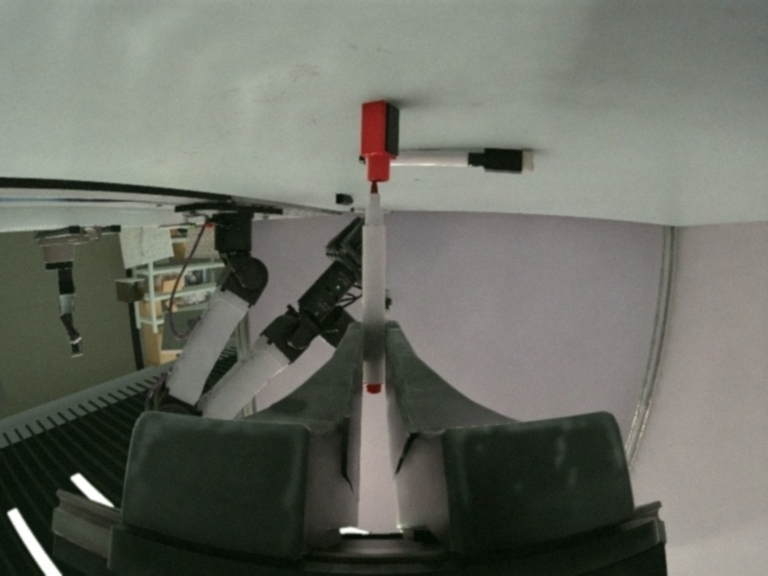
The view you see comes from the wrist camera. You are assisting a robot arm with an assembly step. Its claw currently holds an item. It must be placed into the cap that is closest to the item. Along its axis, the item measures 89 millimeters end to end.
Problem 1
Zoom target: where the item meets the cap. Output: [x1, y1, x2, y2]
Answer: [320, 150, 420, 250]
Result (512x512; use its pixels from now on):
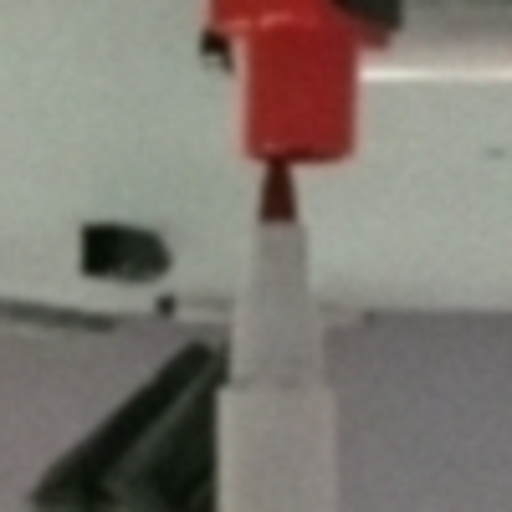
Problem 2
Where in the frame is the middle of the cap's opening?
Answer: [298, 156]
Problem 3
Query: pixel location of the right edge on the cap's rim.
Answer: [345, 157]
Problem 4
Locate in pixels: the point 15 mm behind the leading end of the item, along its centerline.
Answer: [277, 347]
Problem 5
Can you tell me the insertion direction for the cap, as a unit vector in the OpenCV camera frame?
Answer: [0.02, -0.99, -0.14]
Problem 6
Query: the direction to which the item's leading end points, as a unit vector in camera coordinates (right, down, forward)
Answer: [0.00, -0.99, -0.13]
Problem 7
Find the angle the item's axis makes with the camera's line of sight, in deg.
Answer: 81°
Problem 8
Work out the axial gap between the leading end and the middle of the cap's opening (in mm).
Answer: 1 mm
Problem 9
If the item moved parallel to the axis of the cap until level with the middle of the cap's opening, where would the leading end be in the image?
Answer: [278, 150]
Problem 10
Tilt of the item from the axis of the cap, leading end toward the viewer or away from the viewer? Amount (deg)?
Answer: 0°
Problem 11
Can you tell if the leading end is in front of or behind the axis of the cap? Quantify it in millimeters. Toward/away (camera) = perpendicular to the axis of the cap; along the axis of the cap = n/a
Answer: Unclear from this view: somewhere between 10 mm in front and 1 mm behind. A closer look or another angle would help.
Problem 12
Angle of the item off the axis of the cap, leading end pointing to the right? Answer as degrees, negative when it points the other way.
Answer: -1
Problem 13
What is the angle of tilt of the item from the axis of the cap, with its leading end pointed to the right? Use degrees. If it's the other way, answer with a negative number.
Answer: -1
